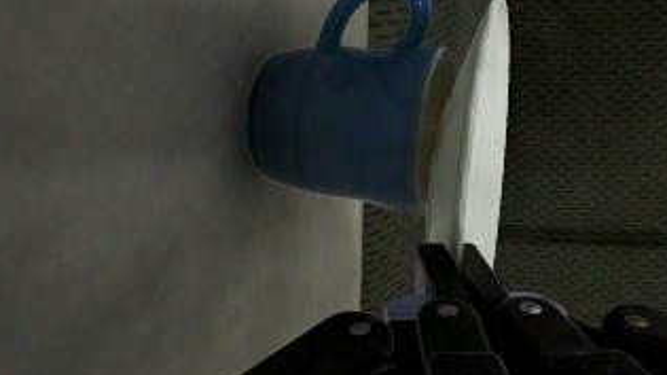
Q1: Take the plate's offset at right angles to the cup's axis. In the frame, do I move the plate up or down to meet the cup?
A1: up
